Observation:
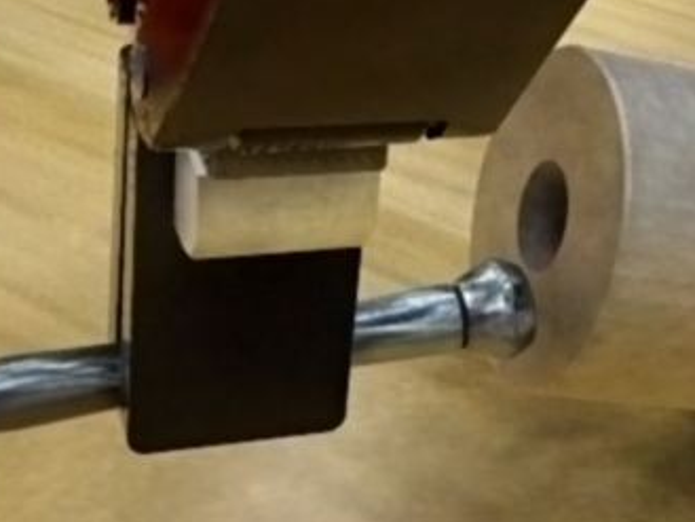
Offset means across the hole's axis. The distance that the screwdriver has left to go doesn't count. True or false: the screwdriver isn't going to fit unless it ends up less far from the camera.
False
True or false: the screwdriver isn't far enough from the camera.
True
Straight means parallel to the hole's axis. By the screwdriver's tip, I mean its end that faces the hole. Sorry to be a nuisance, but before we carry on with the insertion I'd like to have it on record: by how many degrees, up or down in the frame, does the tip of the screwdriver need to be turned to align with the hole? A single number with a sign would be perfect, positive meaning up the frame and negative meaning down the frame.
-16°
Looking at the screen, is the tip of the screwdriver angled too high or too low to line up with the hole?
Too high
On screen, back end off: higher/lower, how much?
Lower, 16°
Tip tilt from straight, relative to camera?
9° toward the camera.
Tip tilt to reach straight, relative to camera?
9° away from the camera.
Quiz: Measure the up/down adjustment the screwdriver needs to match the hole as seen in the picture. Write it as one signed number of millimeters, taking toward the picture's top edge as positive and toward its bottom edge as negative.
+9.8 mm
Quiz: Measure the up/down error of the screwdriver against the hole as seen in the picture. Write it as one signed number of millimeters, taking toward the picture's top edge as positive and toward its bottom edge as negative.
-9.8 mm
